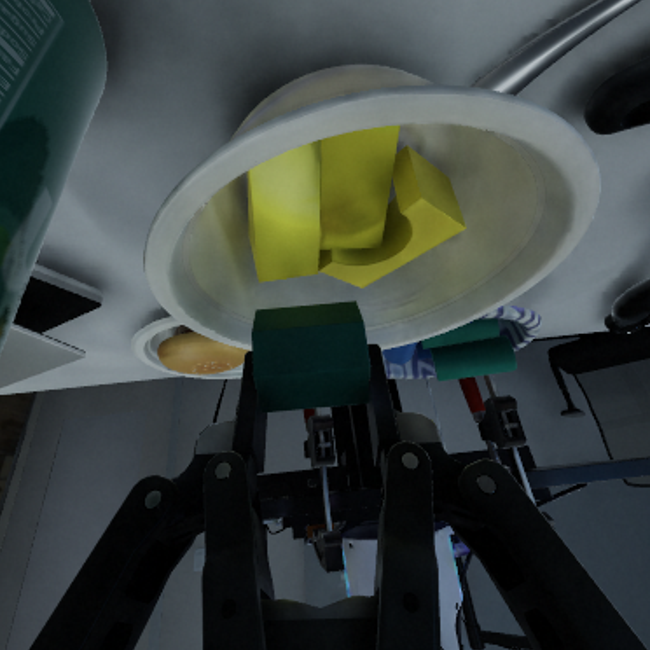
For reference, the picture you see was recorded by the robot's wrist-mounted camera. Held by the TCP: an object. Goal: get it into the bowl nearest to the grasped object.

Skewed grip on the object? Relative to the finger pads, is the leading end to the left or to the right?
left
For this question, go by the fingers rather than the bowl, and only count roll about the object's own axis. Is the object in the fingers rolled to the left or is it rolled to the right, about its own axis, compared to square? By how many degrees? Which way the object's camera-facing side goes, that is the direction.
2 degrees right
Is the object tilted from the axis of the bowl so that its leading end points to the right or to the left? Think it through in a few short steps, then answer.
Leading end at [306, 310]
30 mm back along its center line: [313, 385]
If it were straight, that would be at [314, 383]
The difference has a component of 2.1 px to the left
At about 2.64 px/mm, that's 2.1 / 2.64 = 0.8 mm
Its tail end leans asin(0.8 / 30) = 2° that way, so its leading end points to the right
Answer: right
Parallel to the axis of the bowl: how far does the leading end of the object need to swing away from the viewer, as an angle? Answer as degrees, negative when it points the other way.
10
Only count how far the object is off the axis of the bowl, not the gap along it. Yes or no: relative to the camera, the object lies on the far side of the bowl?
Yes
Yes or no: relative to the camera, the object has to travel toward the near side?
Yes
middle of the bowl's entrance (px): [362, 287]
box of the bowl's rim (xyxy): [172, 127, 571, 349]
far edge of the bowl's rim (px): [361, 347]
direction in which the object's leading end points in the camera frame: [-0.08, -0.93, 0.35]
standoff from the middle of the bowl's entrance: 2.3 mm
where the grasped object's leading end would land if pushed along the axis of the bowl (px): [306, 305]
